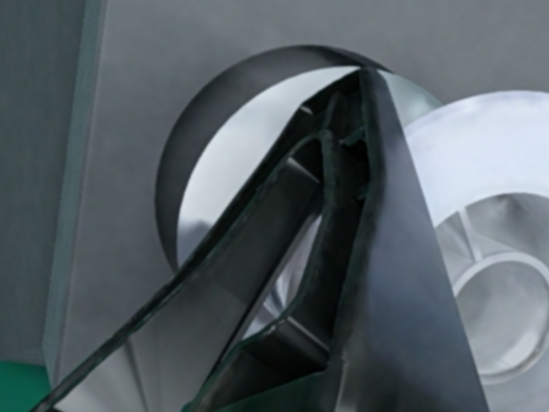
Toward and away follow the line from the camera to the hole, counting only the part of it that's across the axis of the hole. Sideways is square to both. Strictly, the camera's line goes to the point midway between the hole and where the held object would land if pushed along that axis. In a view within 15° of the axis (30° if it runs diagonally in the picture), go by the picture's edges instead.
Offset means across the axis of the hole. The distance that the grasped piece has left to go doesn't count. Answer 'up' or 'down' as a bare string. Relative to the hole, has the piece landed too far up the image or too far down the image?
down

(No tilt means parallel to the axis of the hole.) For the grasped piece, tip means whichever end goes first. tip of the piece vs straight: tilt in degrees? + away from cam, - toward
-6.7°

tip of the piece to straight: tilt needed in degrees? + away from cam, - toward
+6.7°
